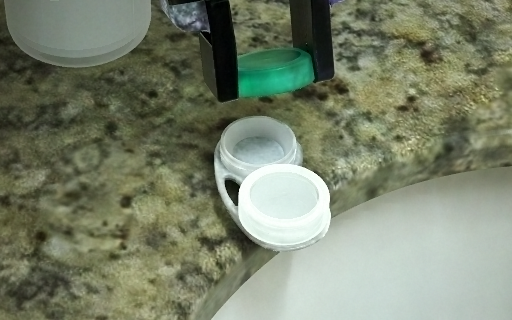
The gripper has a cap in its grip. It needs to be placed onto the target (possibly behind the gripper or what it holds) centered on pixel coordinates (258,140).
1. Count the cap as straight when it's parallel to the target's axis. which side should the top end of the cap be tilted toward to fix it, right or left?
right

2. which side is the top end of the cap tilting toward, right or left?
left

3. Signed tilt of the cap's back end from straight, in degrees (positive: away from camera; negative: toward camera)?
+26°

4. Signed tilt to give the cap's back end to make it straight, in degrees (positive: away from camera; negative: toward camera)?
-26°

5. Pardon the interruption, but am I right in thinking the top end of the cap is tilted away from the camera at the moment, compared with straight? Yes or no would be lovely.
Yes

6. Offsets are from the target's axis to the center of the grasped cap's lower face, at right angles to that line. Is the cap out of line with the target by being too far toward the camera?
No

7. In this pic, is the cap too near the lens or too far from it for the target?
Too far

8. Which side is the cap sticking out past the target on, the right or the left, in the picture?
right

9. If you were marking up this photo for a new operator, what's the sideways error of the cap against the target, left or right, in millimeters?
Right, 3.8 mm

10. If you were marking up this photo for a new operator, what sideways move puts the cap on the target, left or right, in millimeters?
Left, 3.8 mm
